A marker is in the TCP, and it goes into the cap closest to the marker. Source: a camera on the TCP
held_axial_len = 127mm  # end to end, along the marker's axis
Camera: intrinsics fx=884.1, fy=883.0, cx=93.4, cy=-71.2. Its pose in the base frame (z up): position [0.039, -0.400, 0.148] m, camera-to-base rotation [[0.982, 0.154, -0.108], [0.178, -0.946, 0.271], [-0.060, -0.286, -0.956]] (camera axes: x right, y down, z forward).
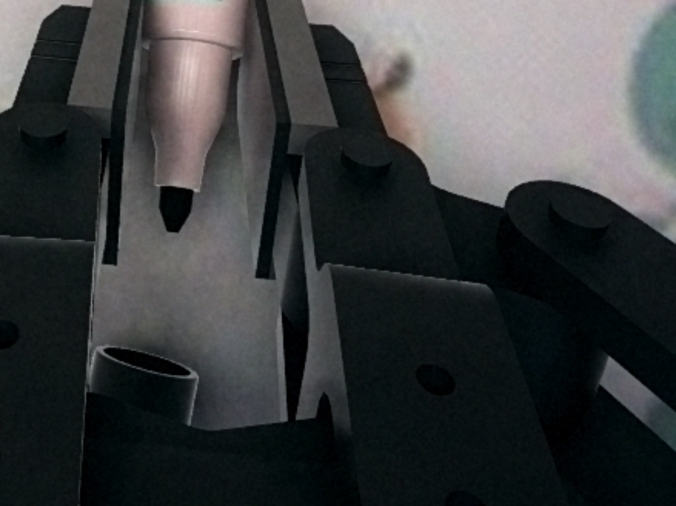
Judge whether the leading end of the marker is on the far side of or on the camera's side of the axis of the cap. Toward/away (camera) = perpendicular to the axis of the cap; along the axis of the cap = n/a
Camera's side
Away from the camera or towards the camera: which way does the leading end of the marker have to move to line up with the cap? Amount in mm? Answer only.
9.0 mm away
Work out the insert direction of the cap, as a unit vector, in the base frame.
[-0.05, -1.00, 0.00]
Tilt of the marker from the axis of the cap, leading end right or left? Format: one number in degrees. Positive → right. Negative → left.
+6
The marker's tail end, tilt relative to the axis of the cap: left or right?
Left
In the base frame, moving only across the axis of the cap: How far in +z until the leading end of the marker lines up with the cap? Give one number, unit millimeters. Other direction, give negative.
-9.0
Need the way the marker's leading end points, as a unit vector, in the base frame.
[0.05, -1.00, 0.06]
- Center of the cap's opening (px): (146, 361)
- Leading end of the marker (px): (172, 232)
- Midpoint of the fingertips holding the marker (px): (191, 62)
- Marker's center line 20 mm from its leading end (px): (186, 89)
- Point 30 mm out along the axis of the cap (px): (188, 152)
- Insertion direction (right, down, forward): [-0.23, 0.94, -0.27]
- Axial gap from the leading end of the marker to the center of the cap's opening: 18.4 mm
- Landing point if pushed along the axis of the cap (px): (144, 373)
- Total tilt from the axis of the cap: 7°
